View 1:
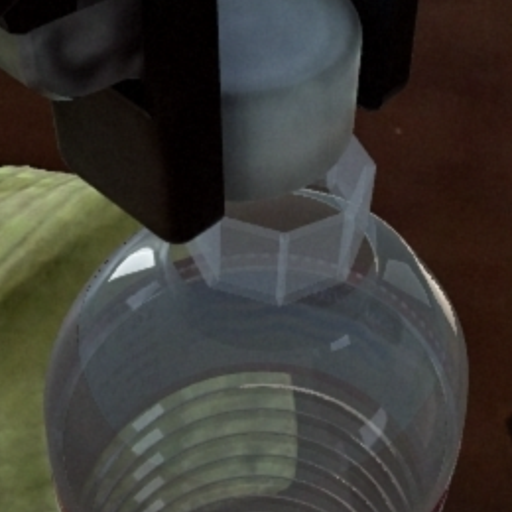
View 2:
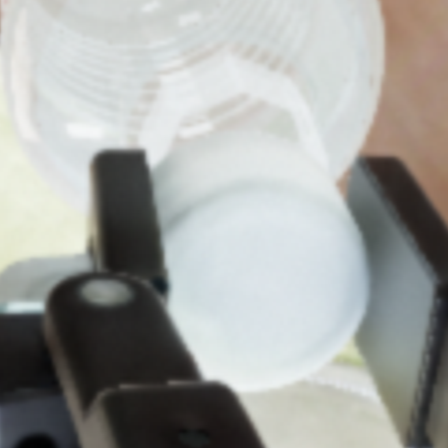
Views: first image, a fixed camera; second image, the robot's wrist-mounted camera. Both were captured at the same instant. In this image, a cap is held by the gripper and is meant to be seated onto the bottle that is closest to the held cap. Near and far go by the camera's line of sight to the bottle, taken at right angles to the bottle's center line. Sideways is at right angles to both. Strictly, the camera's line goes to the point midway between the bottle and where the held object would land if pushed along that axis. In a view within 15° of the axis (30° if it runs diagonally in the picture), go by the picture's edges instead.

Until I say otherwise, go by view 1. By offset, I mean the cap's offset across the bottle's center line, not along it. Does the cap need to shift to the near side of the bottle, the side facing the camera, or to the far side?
near

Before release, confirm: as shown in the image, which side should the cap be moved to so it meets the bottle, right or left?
Right
